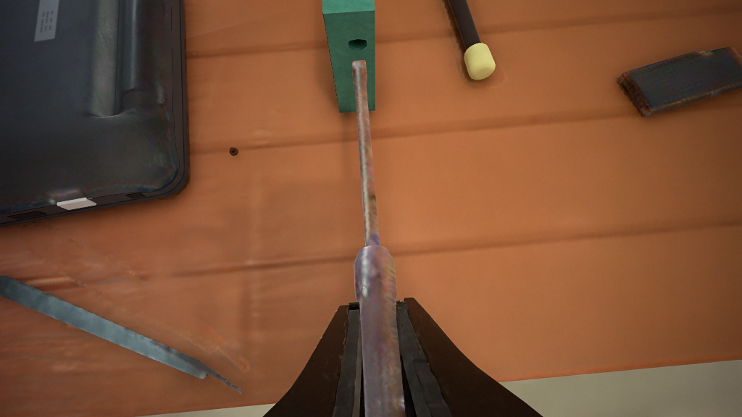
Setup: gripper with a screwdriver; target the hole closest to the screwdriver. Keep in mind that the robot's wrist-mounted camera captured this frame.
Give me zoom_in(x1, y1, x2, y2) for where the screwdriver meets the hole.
zoom_in(300, 10, 420, 130)
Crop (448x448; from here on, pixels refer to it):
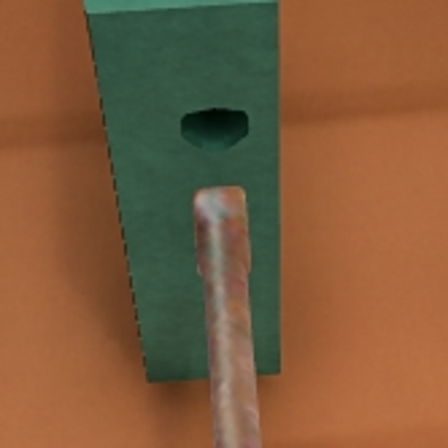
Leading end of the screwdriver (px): (218, 194)
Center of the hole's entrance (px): (215, 130)
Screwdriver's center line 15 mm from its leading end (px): (227, 310)
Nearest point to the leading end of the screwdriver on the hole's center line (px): (220, 207)
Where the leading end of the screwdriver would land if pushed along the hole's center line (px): (213, 117)
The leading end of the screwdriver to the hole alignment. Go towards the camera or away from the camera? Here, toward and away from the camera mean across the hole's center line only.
Away
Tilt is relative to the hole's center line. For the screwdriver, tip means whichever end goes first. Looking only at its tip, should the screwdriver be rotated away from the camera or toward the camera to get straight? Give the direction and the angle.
Toward the camera, 6°
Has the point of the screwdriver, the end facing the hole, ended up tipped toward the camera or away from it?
Away from it
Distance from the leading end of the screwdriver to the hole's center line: 2 mm
